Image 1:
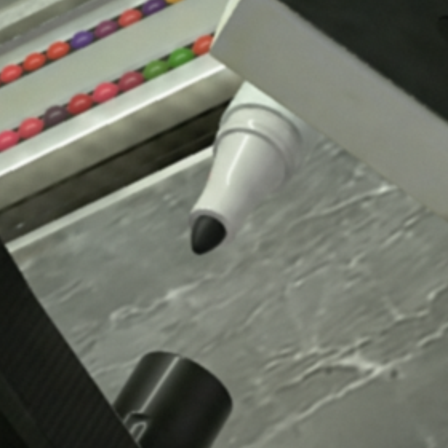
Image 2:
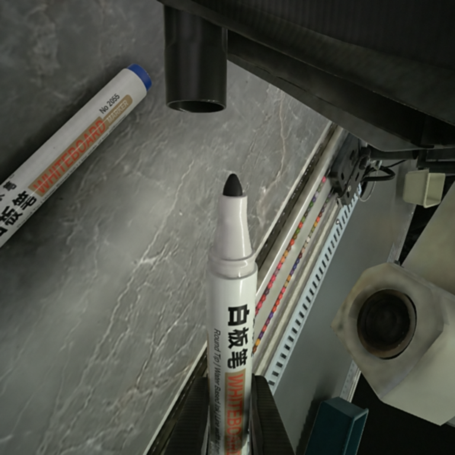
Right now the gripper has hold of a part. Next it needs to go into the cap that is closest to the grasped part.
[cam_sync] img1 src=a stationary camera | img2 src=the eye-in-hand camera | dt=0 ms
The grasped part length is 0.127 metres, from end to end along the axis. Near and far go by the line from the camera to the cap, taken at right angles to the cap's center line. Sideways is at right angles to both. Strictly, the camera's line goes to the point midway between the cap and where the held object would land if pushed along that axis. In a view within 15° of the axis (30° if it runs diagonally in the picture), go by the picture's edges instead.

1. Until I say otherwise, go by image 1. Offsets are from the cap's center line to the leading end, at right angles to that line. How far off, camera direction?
6 mm too close to the camera.

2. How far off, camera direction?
6 mm too close to the camera.

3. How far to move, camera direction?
6 mm away from the camera.

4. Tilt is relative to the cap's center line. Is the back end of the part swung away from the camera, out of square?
Yes

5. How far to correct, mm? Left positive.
-8 mm
